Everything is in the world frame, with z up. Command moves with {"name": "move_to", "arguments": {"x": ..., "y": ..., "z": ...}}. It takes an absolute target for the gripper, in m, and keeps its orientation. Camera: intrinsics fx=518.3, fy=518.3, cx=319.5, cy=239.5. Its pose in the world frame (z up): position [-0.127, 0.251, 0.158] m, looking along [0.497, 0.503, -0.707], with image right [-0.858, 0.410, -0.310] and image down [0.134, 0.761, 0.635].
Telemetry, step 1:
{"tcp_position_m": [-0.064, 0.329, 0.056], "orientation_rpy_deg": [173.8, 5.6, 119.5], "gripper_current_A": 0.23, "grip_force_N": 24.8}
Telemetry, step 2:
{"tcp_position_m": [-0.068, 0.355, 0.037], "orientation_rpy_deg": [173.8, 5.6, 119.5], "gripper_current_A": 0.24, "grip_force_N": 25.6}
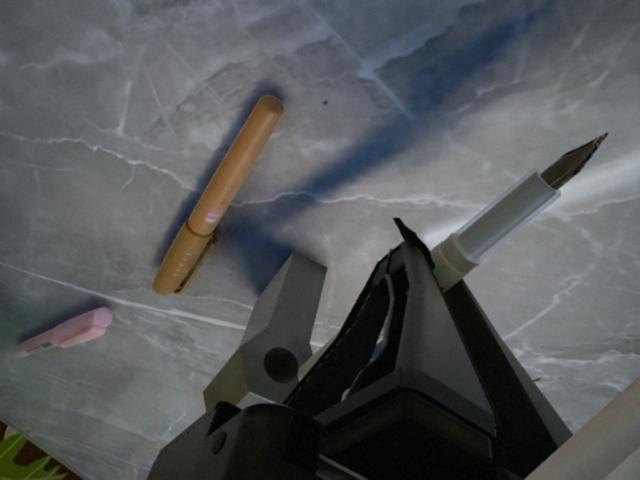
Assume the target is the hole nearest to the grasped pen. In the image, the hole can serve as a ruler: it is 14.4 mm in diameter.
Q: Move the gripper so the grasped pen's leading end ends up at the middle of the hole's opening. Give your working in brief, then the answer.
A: Now at [-0.068, 0.355, 0.037]
Move by [0.010, -0.005, -0.003]
x: -0.068 + 0.010 = -0.058
y: 0.355 - 0.005 = 0.350
z: 0.037 - 0.003 = 0.034
So: {"name": "move_to", "arguments": {"x": -0.058, "y": 0.350, "z": 0.034}}
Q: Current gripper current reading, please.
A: 0.24 A
